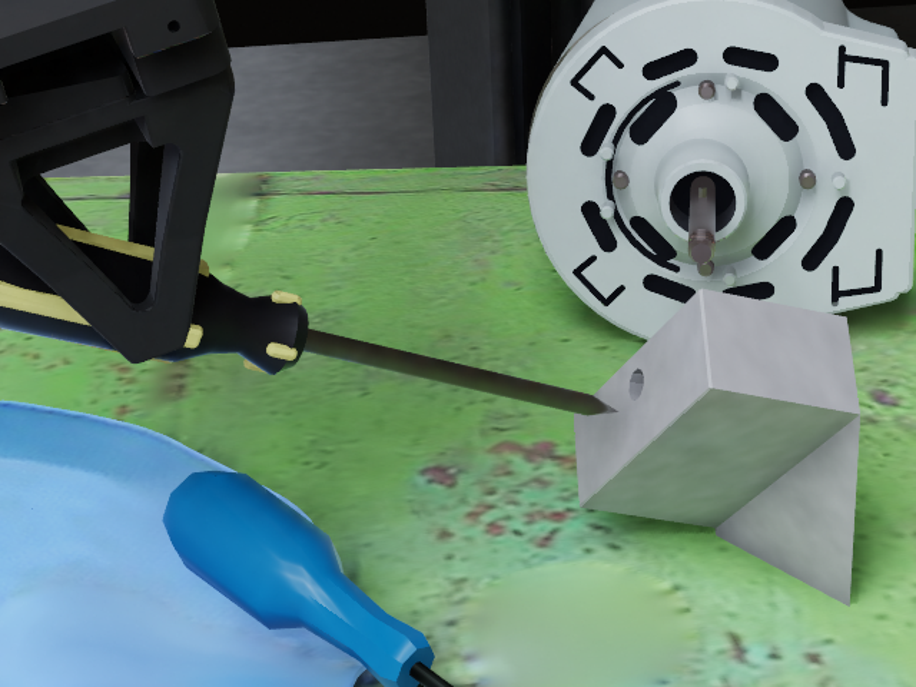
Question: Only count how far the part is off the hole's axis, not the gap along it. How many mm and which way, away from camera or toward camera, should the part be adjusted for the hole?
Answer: 2.1 mm away from the camera.
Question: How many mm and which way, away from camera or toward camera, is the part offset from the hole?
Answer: 2.1 mm toward the camera.
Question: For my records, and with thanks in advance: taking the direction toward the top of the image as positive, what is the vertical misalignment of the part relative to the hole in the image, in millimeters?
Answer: -8.1 mm
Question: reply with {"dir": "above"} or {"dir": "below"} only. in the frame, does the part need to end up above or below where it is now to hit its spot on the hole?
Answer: {"dir": "above"}
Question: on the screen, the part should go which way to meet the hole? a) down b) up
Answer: b
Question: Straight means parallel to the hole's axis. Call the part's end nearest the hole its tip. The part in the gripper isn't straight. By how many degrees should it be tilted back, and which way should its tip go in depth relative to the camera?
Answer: 6°, tip toward the camera
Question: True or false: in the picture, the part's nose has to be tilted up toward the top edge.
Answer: True
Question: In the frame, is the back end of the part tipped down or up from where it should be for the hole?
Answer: up
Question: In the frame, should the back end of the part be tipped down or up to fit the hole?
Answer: down
